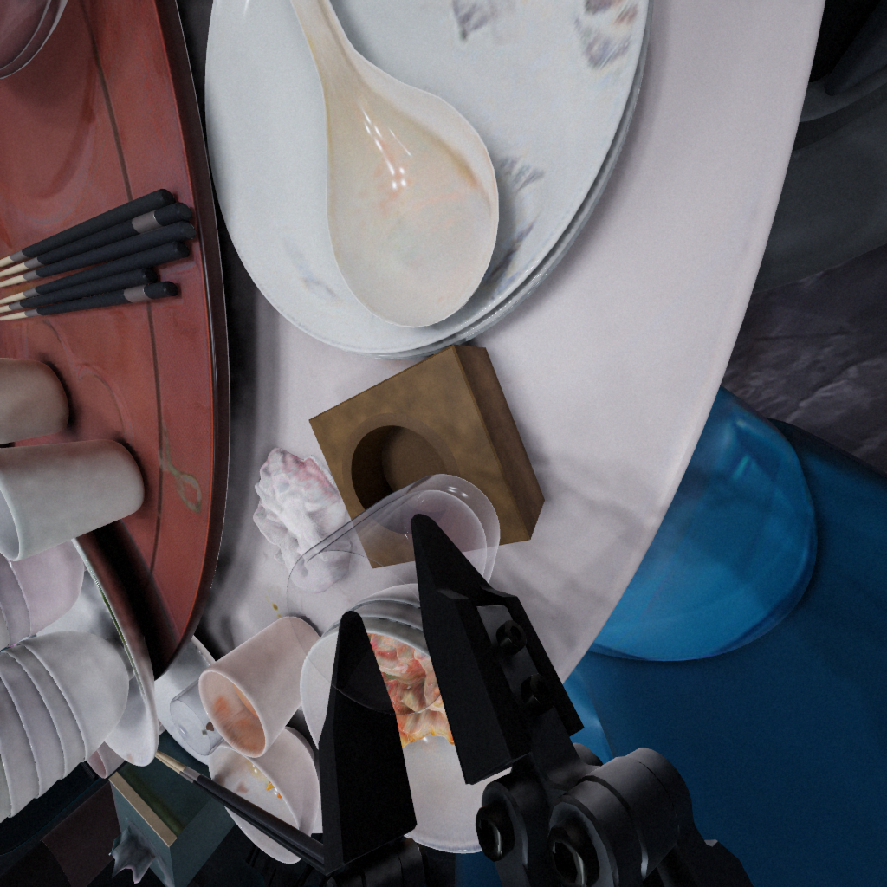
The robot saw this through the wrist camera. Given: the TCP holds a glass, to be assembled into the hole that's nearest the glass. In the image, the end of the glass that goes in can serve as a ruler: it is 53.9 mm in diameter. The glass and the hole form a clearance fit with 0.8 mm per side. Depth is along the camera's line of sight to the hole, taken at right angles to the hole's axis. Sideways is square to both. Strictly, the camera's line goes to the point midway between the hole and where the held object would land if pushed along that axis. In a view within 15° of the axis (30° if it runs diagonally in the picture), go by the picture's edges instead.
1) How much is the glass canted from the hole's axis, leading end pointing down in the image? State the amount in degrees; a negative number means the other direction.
-1
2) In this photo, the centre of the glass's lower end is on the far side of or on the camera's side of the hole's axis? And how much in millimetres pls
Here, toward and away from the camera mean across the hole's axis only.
Camera's side, 8.8 mm
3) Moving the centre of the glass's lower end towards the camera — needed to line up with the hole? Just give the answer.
No
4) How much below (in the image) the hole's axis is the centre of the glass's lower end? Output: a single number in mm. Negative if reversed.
30.7
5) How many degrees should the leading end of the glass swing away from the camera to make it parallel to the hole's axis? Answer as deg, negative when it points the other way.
-1
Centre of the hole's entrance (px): (397,481)
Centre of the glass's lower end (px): (448,523)
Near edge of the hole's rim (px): (434,447)
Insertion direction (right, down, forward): [0.40, -0.22, 0.89]
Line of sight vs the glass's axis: 35°
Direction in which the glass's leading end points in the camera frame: [0.38, -0.23, 0.89]
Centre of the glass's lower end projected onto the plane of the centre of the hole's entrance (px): (449,522)
